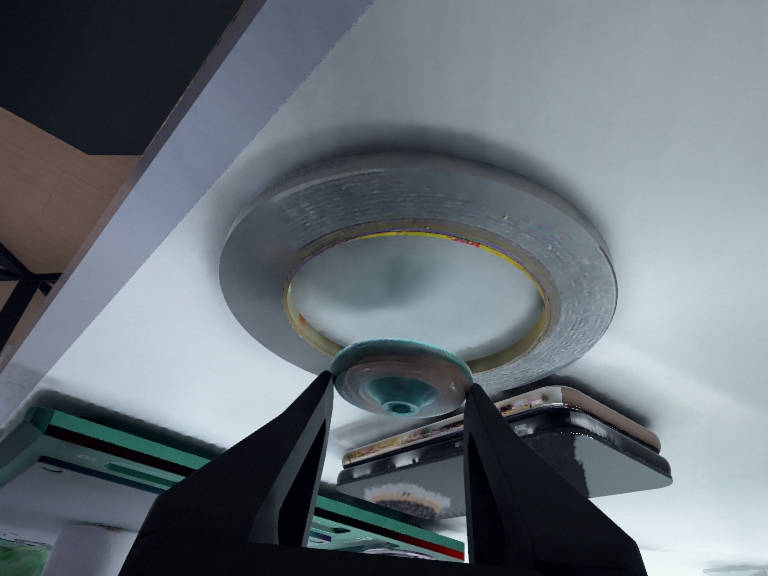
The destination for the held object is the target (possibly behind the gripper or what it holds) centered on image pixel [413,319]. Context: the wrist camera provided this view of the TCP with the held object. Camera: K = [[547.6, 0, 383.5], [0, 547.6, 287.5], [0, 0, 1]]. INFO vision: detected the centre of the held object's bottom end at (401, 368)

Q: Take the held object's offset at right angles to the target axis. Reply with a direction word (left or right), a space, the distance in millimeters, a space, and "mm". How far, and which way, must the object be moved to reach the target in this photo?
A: right 2.4 mm
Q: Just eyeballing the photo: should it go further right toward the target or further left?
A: It should go further right.
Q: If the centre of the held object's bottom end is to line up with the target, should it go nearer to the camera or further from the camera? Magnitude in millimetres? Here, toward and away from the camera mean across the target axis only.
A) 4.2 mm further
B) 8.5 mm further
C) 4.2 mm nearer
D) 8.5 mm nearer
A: D
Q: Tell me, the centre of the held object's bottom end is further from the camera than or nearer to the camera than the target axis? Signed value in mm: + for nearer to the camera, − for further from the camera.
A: -8.5
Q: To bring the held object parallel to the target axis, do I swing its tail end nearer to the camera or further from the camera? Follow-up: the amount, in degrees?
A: 0°
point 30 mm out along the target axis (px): (406, 410)
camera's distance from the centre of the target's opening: 17.0 cm
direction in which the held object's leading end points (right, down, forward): [0.10, -0.81, 0.58]
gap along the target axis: 12.7 mm
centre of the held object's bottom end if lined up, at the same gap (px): (410, 355)
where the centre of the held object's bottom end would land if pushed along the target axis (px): (404, 333)
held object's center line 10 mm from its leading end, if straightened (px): (399, 398)
